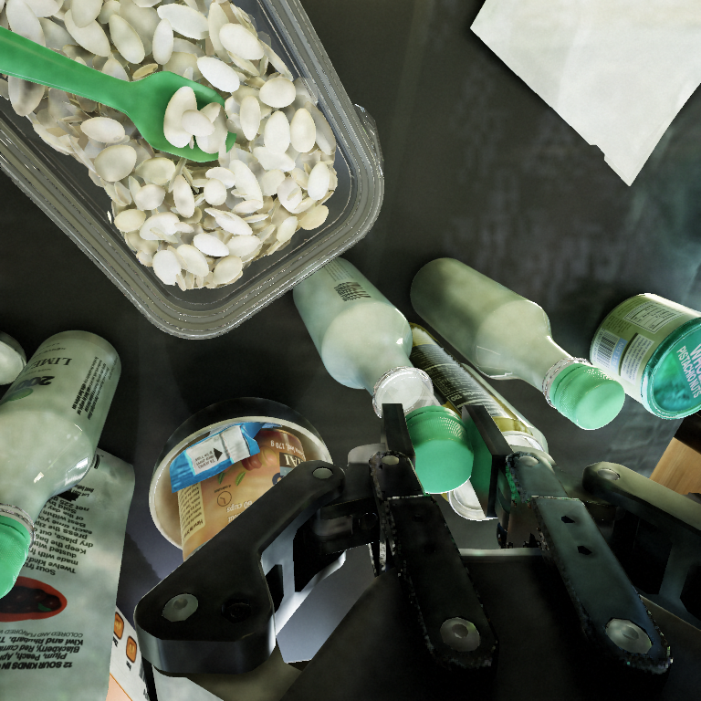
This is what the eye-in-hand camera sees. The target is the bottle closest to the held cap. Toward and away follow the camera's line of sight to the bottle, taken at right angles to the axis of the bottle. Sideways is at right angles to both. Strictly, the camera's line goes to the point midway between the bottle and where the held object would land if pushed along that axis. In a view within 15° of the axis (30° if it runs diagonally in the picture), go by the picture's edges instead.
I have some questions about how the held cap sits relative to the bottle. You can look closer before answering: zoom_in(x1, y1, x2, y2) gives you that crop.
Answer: zoom_in(370, 380, 480, 490)
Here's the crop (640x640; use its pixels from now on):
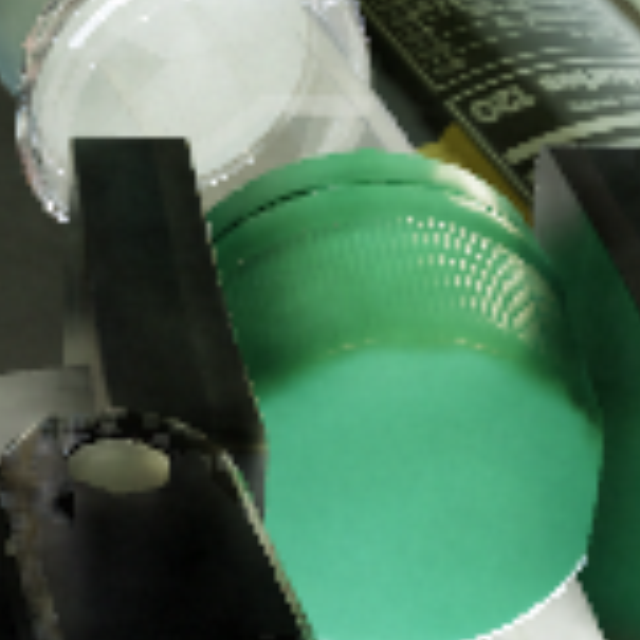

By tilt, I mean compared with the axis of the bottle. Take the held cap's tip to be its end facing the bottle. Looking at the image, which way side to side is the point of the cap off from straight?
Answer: Right

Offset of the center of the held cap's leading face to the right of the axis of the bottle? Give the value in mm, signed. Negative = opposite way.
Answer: 0.1
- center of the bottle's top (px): (285, 223)
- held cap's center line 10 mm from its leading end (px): (377, 414)
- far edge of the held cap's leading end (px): (439, 444)
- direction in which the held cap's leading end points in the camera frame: [0.00, -0.46, 0.89]
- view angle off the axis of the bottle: 41°
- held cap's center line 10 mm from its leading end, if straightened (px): (420, 408)
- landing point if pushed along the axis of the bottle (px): (286, 221)
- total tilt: 15°
